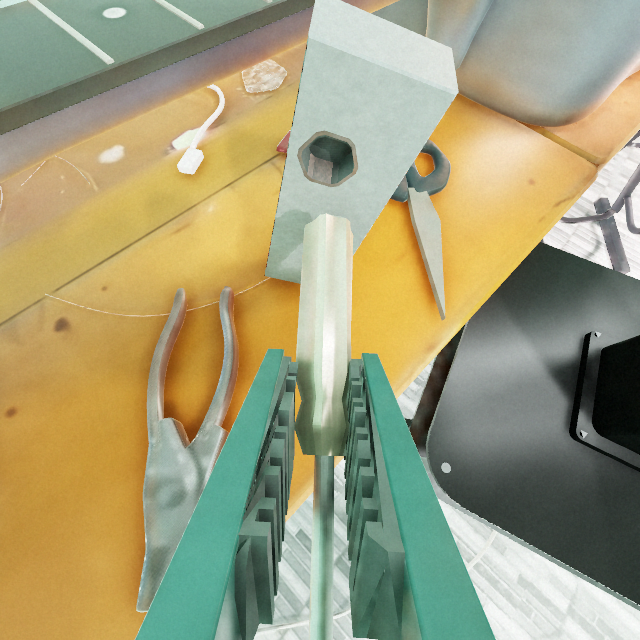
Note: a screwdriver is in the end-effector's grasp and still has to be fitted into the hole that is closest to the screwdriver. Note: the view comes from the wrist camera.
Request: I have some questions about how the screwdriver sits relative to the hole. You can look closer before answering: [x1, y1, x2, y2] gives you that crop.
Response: [150, 100, 460, 410]
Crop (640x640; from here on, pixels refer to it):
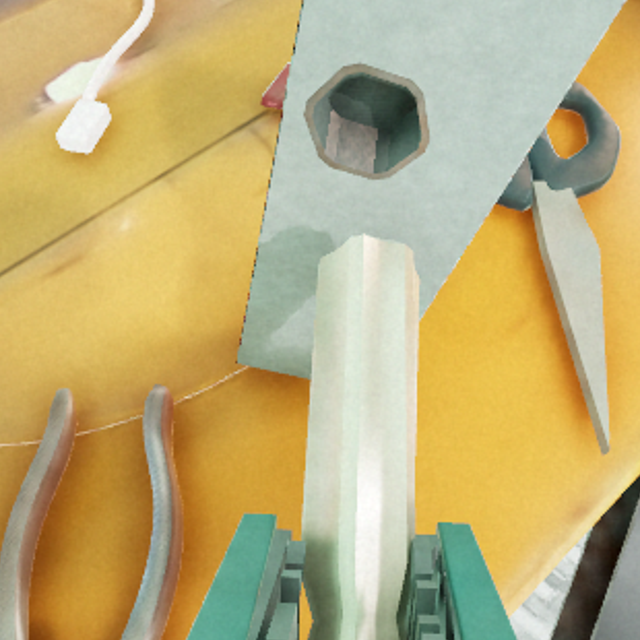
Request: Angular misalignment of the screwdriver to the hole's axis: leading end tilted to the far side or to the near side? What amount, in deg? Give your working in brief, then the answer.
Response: Leading end at [370, 257]
50 mm back along its center line: [362, 573]
If it were straight, that would be at [337, 572]
The difference has a component of 0.8 px to the near side
At about 1.8 px/mm, that's 0.8 / 1.8 = 0.4 mm
Its rear end leans asin(0.4 / 50) = 0° that way
Final answer: 0°
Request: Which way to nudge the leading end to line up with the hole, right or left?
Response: Left
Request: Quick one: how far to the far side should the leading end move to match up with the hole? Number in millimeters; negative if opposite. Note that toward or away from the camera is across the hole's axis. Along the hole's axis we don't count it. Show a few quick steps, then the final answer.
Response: Leading end at [370, 257], hole at [367, 127]
Gap along the axis ≈ 19.1 mm
Pushed straight in, it lands at [379, 169]
Its miss has a component of 40.5 px to the far side
Scale that way ≈ 5.25 px/mm
Offset = 40.5 / 5.25 = 7.7 mm
Final answer: -7.7
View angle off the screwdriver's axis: 48°
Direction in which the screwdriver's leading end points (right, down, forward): [0.03, -0.91, 0.41]
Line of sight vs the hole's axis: 38°
